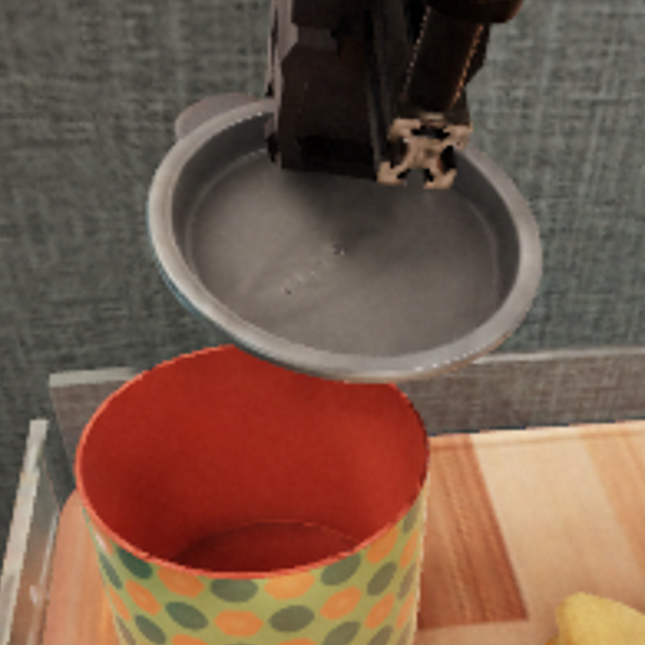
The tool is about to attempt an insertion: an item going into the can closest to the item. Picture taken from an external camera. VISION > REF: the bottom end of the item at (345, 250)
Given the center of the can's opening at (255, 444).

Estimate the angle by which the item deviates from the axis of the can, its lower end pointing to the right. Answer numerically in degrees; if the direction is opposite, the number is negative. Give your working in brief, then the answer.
Lower end at (345, 250)
10 mm back along its center line: (353, 204)
If it were straight, that would be at (345, 195)
The difference has a component of 6.9 px to the right
At about 6.08 px/mm, that's 6.9 / 6.08 = 1.1 mm
Its rear end leans asin(1.1 / 10) = 6° that way, so its lower end points to the left
So: -6

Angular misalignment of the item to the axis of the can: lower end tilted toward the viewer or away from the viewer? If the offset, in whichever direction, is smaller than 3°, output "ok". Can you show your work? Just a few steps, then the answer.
Lower end at (345, 250)
10 mm back along its center line: (353, 204)
If it were straight, that would be at (345, 195)
The difference has a component of 7.0 px toward the viewer
At about 2.92 px/mm, that's 7.0 / 2.92 = 2.4 mm
Its rear end leans asin(2.4 / 10) = 14° that way, so its lower end points away from the viewer
So: away

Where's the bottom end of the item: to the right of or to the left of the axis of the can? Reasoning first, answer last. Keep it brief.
Lower end at (345, 250), can at (255, 444)
Gap along the axis ≈ 29.7 mm
Pushed straight in, it lands at (345, 387)
Its miss has a component of 92.0 px to the right
Scale that way ≈ 5.33 px/mm
Offset = 92.0 / 5.33 = 17.3 mm
So: right

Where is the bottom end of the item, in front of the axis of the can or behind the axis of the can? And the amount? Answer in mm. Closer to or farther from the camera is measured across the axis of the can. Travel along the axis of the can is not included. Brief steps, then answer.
Lower end at (345, 250), can at (255, 444)
Gap along the axis ≈ 29.7 mm
Pushed straight in, it lands at (345, 387)
Its miss has a component of 54.4 px away from the viewer
Scale that way ≈ 3.39 px/mm
Offset = 54.4 / 3.39 = 16.0 mm
So: behind, 16.0 mm
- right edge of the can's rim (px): (424, 438)
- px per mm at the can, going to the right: 5.6
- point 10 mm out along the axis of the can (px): (251, 401)
